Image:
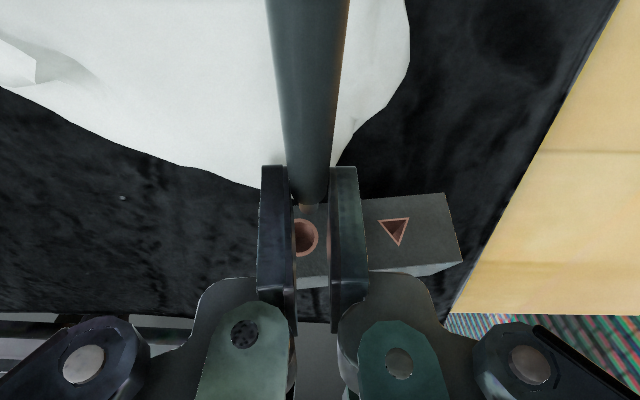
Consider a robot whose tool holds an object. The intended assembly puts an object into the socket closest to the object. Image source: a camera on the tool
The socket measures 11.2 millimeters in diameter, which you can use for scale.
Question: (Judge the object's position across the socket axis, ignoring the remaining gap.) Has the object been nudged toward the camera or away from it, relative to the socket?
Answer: Away from it
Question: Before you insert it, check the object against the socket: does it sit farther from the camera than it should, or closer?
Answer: Farther
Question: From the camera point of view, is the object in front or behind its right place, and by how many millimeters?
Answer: Behind, 4.8 mm
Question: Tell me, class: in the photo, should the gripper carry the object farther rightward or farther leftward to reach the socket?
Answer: It should carry it farther leftward.
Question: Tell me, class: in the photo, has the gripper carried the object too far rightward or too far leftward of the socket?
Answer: It has carried it too far rightward.
